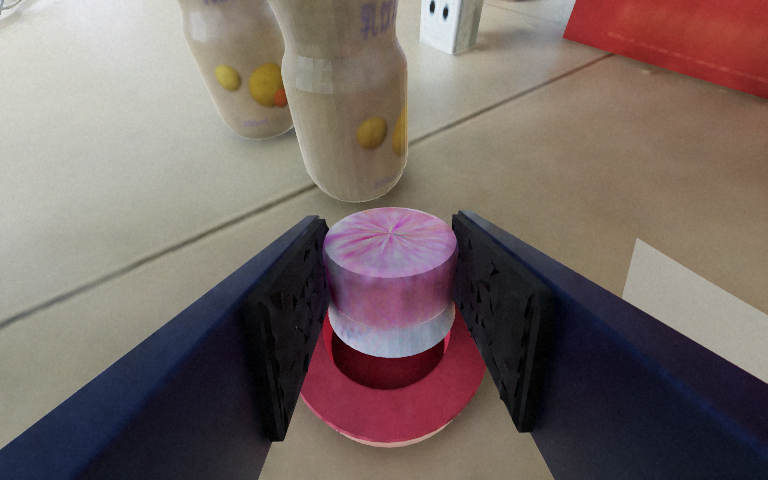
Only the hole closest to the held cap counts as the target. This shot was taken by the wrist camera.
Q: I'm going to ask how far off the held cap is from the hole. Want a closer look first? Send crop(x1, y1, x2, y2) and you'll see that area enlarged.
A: crop(260, 210, 520, 470)
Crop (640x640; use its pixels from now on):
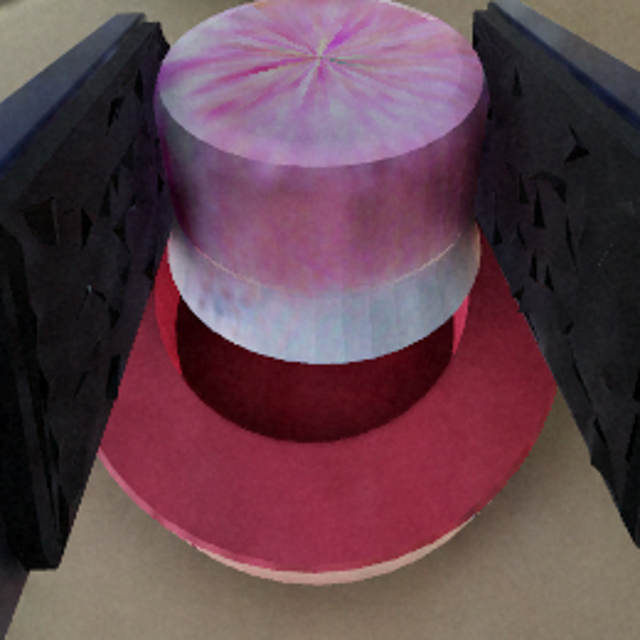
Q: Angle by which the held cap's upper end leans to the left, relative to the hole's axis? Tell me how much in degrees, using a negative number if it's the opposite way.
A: -1.7
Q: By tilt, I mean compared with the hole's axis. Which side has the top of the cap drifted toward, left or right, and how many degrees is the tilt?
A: Right, 1.7°
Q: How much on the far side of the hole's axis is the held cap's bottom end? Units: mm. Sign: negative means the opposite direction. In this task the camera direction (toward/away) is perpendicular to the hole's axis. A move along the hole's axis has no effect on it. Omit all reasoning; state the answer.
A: 1.8
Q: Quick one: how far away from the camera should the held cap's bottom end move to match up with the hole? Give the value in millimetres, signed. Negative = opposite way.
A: -1.8
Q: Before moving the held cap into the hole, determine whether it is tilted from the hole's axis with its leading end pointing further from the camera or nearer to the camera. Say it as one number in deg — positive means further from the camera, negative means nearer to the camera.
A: -19.2
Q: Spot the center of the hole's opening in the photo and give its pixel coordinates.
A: (310, 271)
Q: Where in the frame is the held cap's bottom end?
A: (323, 229)
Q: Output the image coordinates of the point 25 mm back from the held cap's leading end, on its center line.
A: (320, 59)
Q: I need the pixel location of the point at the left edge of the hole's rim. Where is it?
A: (155, 281)
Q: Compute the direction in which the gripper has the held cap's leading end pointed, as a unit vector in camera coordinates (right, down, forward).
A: [0.02, 0.84, 0.54]
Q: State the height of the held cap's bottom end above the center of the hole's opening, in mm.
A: 8.6 mm
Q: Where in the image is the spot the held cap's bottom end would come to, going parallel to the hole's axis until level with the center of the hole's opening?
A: (324, 258)
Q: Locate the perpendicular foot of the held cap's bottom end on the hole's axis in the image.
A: (308, 243)
